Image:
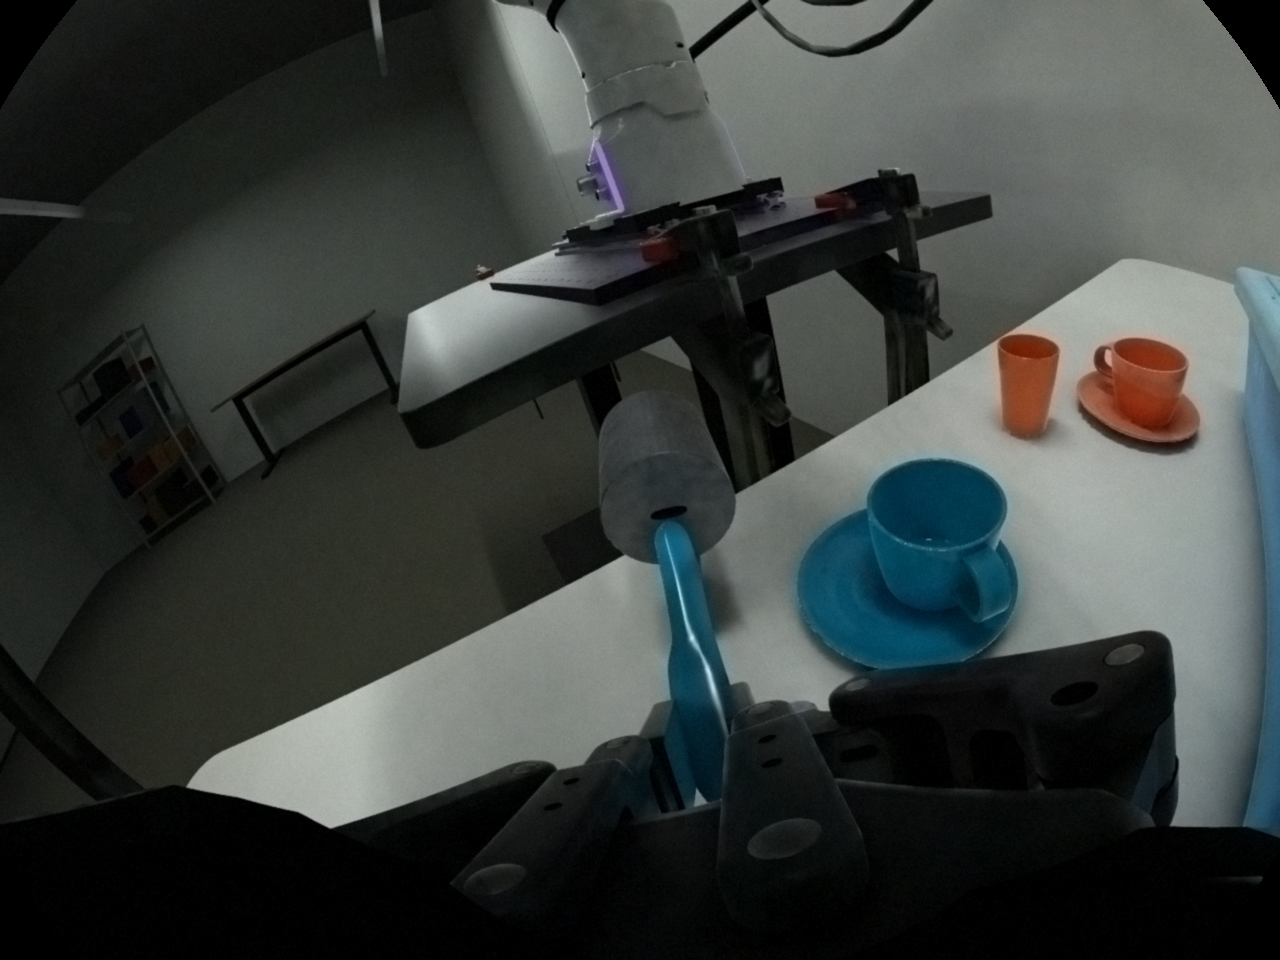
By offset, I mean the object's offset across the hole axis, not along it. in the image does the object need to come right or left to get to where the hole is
right

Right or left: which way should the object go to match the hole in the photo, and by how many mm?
Right, 1.1 mm

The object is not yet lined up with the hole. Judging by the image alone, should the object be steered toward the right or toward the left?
Toward the right

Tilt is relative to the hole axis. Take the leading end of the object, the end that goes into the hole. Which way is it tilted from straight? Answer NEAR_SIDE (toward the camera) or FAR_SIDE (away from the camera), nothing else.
NEAR_SIDE

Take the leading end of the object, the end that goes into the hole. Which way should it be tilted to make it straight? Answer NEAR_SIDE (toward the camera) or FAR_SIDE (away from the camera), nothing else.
FAR_SIDE

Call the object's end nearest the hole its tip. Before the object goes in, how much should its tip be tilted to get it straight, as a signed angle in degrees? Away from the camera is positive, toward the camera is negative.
+11.8°

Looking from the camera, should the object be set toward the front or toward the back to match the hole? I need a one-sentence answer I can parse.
It should be set toward the front.

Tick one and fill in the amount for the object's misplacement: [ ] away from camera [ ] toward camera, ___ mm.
Away from camera, 1.9 mm
